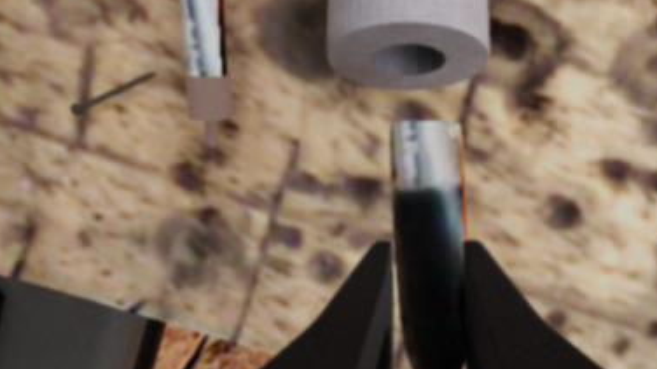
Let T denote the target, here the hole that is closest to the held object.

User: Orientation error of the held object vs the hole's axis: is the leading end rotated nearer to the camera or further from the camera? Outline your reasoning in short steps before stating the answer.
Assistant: If it were straight, the held object would be seen about 71° from end-on
It's seen about 83° from end-on
Its back end leans 83 - 71 = 12° further from the camera, so its leading end points nearer to the camera
So: nearer
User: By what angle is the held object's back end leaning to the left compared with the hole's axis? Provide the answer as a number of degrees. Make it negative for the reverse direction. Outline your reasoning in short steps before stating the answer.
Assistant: Leading end at (425, 124)
30 mm back along its center line: (431, 287)
If it were straight, that would be at (427, 288)
The difference has a component of 3.9 px to the right
At about 5.65 px/mm, that's 3.9 / 5.65 = 0.7 mm
Its back end leans asin(0.7 / 30) = 1° that way, so its leading end points to the left
So: -1
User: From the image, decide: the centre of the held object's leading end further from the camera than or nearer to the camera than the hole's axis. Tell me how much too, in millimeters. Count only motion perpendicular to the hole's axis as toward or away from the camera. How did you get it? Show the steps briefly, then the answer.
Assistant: Leading end at (425, 124), hole at (408, 60)
Gap along the axis ≈ 14.6 mm
Pushed straight in, it lands at (425, 52)
Its miss has a component of 7.4 px nearer to the camera
Scale that way ≈ 2.17 px/mm
Offset = 7.4 / 2.17 = 3.4 mm
So: 3.4 mm nearer
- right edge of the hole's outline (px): (446, 60)
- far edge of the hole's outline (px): (408, 75)
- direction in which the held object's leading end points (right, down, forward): [-0.03, -0.99, 0.11]
